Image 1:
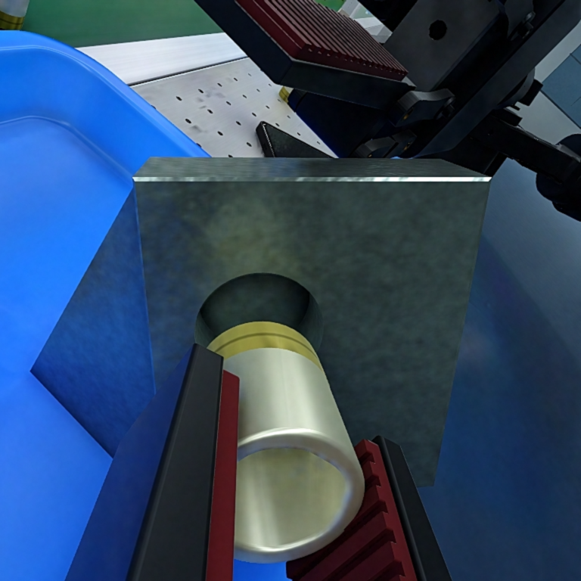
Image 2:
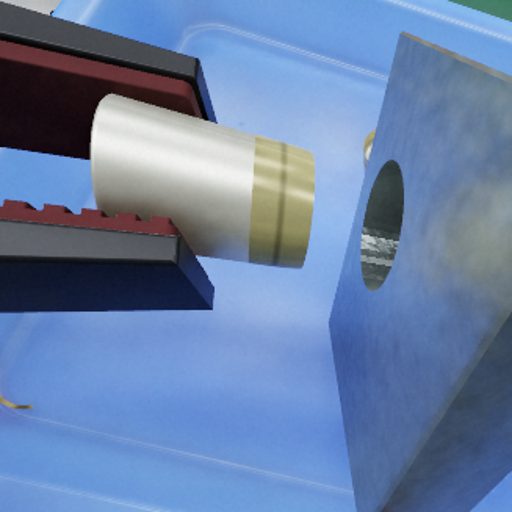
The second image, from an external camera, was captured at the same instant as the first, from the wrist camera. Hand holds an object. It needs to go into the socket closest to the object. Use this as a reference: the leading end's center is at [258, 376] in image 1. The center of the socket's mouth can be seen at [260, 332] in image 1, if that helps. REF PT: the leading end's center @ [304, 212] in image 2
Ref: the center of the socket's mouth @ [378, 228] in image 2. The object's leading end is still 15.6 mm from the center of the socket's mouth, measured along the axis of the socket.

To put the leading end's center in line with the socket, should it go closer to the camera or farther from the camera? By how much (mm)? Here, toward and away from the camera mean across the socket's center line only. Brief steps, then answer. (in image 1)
Image 1: leading end at [258, 376], socket at [260, 332]
Image 2: leading end at [304, 212], socket at [378, 228]
Let g be the gap along the axis, d the offset away from image 1's camera, and s the offset to the right in image 1
s ≈ -1.6 mm
In image 1 it looks 7.9 mm out along the axis: 0.48 g + 0.88 d + 0.01 s = 7.9
In image 2 it looks 15.4 mm out along the axis: 0.96 g + 0.09 d - 0.28 s = 15.4
Solving: g = 15.5 mm, d = 0.5 mm
=> 0.5 mm closer

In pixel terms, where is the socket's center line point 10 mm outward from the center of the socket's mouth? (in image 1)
[264, 357]

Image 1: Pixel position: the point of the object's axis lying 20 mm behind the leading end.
[270, 450]

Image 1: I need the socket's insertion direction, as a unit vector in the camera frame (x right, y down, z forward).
[-0.13, -0.40, 0.91]

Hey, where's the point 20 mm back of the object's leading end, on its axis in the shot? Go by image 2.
[188, 188]

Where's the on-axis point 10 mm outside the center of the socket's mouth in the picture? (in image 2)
[333, 218]

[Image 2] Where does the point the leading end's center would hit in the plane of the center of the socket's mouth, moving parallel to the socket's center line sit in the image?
[376, 227]

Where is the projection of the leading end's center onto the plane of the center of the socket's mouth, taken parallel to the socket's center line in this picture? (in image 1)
[253, 336]

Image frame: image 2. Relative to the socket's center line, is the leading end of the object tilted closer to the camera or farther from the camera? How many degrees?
1° farther
